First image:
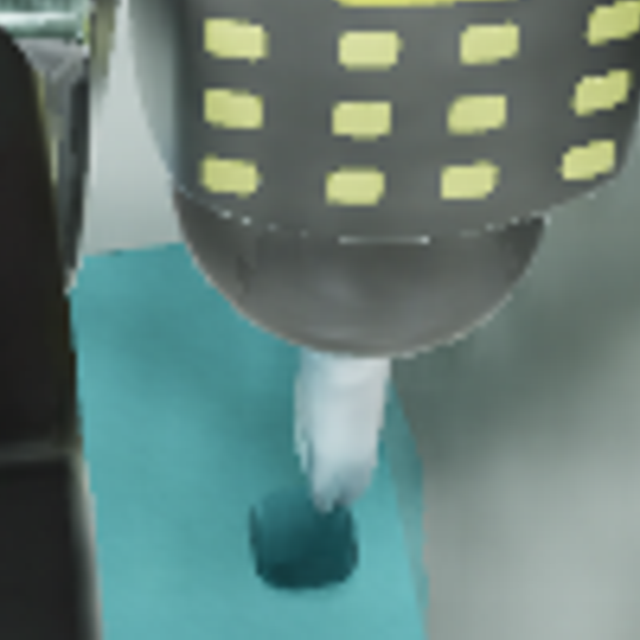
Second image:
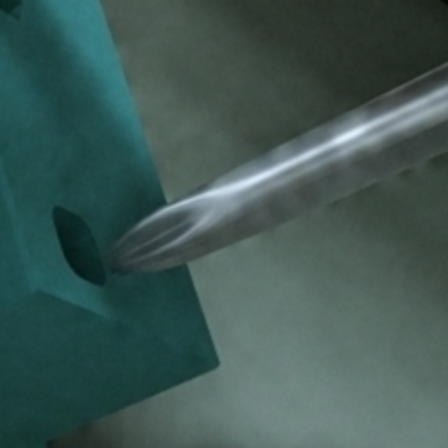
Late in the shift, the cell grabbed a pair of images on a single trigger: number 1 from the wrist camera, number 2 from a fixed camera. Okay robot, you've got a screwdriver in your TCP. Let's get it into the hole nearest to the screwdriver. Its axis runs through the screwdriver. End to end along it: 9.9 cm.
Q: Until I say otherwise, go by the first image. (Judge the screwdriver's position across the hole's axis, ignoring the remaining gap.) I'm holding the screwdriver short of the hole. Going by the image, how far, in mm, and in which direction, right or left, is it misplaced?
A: 2 mm, right
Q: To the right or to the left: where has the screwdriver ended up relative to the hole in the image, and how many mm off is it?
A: To the right, 2 mm
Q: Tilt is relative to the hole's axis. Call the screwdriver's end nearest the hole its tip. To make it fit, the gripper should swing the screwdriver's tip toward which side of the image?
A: Right
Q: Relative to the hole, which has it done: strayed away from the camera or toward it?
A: away
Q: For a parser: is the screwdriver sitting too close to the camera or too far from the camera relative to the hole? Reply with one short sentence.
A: It is too far from the camera.
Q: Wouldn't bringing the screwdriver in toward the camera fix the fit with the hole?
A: Yes
